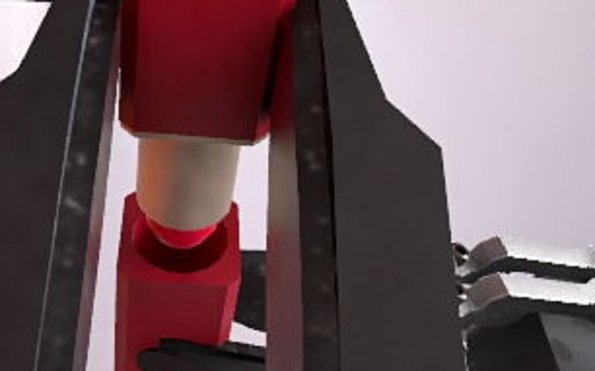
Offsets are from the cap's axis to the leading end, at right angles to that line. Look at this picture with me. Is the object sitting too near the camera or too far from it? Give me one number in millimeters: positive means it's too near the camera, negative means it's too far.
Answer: +1.9 mm
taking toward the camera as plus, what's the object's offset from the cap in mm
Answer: +1.9 mm
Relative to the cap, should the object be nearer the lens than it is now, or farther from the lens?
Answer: Farther
